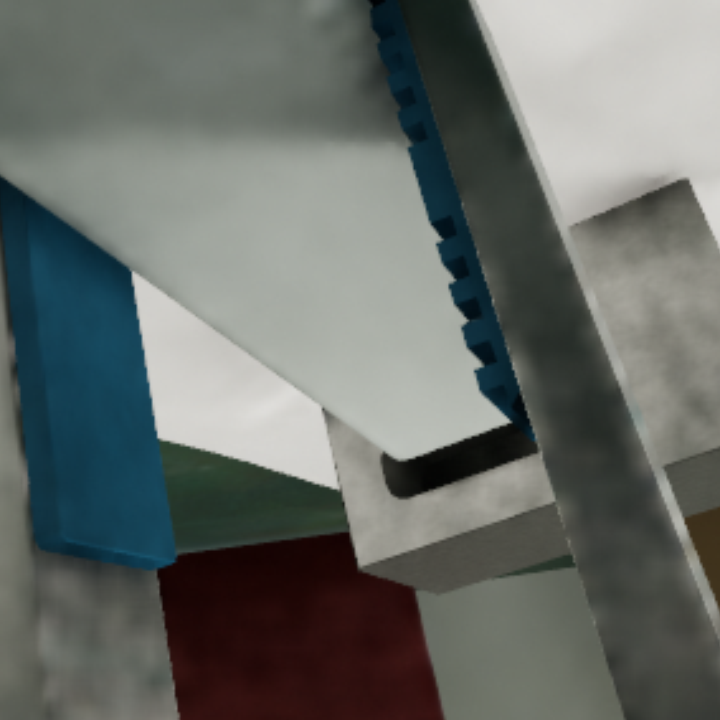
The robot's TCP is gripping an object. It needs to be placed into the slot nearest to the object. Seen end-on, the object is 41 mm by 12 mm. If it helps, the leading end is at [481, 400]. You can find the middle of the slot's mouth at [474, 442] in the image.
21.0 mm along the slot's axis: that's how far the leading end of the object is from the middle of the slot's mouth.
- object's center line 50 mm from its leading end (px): [386, 300]
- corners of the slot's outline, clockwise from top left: [376, 447], [561, 377], [581, 437], [390, 504]
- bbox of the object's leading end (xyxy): [374, 332, 598, 466]
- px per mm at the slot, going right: 4.7
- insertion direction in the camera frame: [0.48, 0.33, 0.81]
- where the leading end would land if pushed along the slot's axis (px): [516, 427]
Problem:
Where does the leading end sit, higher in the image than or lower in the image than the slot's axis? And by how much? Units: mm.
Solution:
higher, 2 mm
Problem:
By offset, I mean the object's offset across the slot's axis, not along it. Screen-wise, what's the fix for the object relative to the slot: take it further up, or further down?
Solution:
Take it further down on the screen.
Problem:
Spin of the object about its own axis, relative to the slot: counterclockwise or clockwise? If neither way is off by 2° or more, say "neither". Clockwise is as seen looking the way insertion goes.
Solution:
neither
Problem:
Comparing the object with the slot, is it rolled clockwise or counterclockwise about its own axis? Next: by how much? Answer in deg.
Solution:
counterclockwise, 1°
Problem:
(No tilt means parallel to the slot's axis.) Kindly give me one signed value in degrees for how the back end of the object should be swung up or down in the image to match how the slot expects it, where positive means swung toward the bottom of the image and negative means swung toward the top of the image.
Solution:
+2°
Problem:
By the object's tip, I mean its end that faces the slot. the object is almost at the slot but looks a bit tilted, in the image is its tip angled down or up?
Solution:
its tip is angled down.
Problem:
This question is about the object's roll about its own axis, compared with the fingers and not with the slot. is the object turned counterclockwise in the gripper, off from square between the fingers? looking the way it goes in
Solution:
yes
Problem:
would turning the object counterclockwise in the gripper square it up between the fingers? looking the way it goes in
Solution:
no
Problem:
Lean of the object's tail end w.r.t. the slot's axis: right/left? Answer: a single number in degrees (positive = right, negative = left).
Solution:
+4
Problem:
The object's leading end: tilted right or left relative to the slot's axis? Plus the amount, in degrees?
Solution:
left, 4°
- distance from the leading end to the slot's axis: 9 mm
